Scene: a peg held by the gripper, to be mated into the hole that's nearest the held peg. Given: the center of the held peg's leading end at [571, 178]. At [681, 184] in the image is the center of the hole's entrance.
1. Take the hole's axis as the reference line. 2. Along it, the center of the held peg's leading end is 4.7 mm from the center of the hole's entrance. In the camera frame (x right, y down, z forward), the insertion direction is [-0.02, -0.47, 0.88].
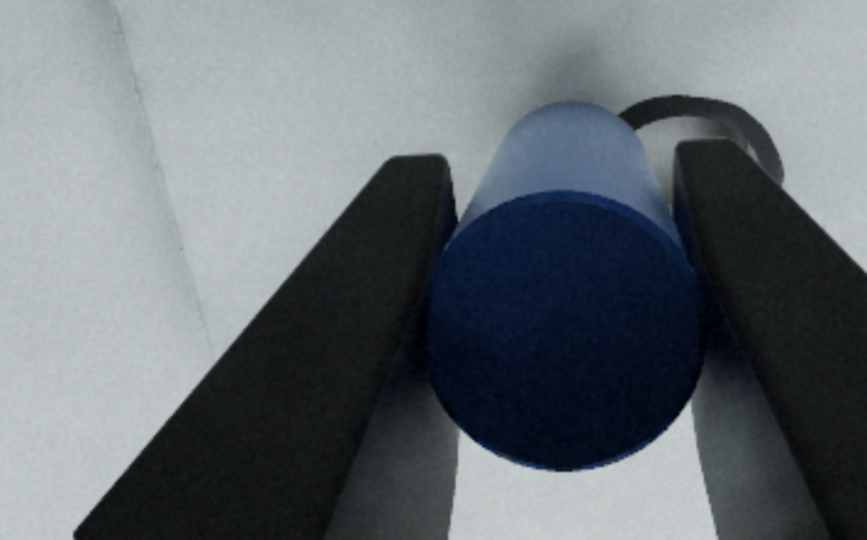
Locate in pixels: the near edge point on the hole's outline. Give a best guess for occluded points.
[674, 116]
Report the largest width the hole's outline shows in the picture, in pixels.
160 px
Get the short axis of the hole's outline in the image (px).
130 px
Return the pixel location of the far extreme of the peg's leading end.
[582, 256]
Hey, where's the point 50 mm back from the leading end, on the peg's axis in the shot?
[562, 331]
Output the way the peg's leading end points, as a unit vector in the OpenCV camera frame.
[0.02, -0.05, 1.00]
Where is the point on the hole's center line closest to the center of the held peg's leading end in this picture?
[686, 210]
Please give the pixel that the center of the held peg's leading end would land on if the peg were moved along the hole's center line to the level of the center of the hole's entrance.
[570, 153]
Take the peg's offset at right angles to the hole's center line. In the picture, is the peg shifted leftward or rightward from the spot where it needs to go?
It's shifted leftward.
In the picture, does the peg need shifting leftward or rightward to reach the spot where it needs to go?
It needs shifting rightward.
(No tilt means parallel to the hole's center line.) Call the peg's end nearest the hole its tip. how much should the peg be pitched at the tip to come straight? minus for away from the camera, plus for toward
+25.2°
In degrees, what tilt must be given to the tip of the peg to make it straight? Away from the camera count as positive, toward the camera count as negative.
-25.2°
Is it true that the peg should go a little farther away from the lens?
Yes
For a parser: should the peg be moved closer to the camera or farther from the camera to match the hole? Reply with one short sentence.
It should be moved farther from the camera.
